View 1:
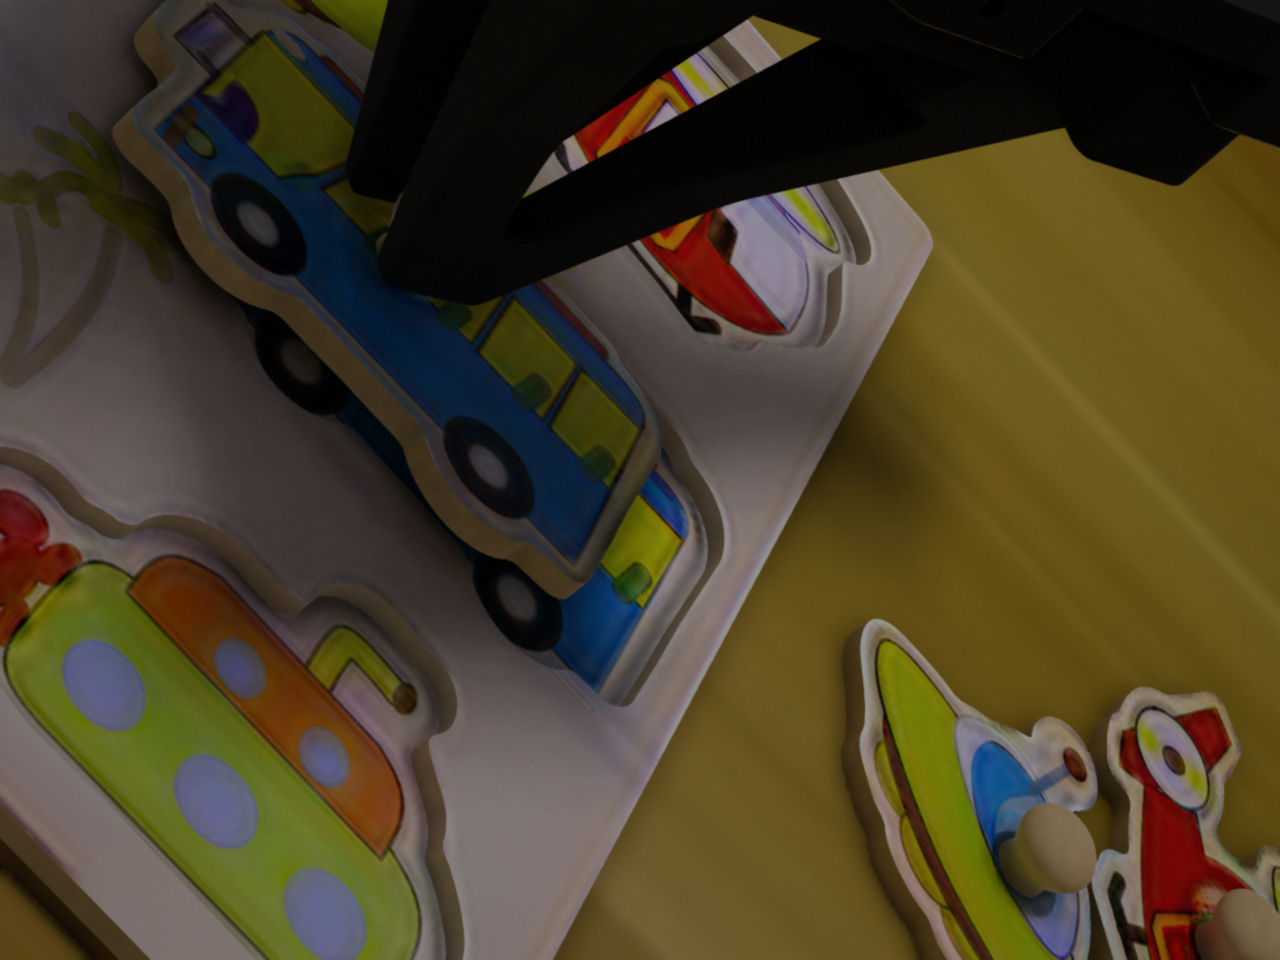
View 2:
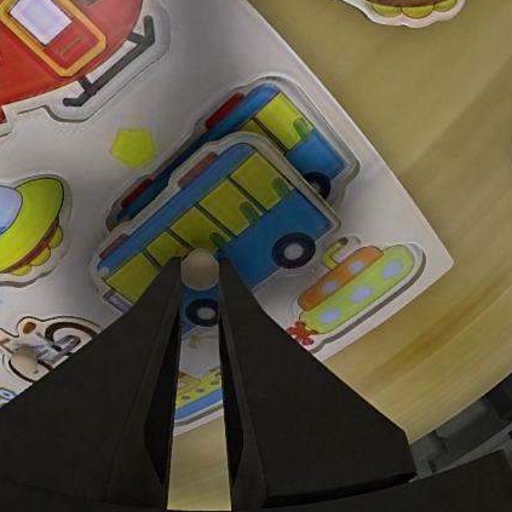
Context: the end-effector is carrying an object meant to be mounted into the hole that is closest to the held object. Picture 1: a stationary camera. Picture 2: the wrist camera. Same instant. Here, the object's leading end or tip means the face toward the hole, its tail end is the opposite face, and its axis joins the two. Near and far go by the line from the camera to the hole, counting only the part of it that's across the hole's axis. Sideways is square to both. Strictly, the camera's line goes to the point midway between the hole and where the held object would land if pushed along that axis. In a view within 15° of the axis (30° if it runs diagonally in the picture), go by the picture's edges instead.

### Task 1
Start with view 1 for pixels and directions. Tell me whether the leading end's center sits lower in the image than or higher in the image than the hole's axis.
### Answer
higher
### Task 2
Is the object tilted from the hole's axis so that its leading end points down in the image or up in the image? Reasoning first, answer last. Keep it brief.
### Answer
Leading end at (376, 281)
10 mm back along its center line: (434, 230)
If it were straight, that would be at (432, 235)
The difference has a component of 3.0 px up in the image
At about 8.86 px/mm, that's 3.0 / 8.86 = 0.3 mm
Its tail end leans asin(0.3 / 10) = 2° that way, so its leading end points down in the image
Final answer: down
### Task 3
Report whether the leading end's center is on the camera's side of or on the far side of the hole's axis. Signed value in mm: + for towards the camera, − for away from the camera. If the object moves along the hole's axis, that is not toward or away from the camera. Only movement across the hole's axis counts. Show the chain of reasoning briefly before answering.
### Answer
View 1: leading end at (376, 281), hole at (458, 375)
View 2: leading end at (202, 256), hole at (225, 210)
Let g be the gap along the axis, d the offset away from view 1's camera, and s the offset downward in view 1
s ≈ -14.4 mm
In view 1 it looks -0.7 mm out along the axis: 0.81 g + 0.59 d + 0.01 s = -0.7
In view 2 it looks 12.6 mm out along the axis: 0.55 g - 0.76 d - 0.36 s = 12.6
Solving: g = 4.2 mm, d = -6.7 mm
Final answer: +6.7
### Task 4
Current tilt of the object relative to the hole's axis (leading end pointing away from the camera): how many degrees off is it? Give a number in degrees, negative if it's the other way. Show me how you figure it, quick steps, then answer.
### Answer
If it were straight, the object would be seen about 54° from end-on
It's seen about 61° from end-on
Its tail end leans 61 - 54 = 7° away from the camera, so its leading end points towards the camera
Final answer: -7
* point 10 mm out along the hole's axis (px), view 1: (513, 332)
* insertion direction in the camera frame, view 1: [-0.67, 0.48, 0.56]
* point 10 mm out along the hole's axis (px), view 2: (229, 229)
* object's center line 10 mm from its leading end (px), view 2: (201, 275)
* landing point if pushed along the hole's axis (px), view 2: (201, 248)
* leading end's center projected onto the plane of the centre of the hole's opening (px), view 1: (354, 300)
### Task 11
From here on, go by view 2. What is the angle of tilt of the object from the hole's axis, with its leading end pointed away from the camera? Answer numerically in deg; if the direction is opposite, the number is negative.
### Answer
+5
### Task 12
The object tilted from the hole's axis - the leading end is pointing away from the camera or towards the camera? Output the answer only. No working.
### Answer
away
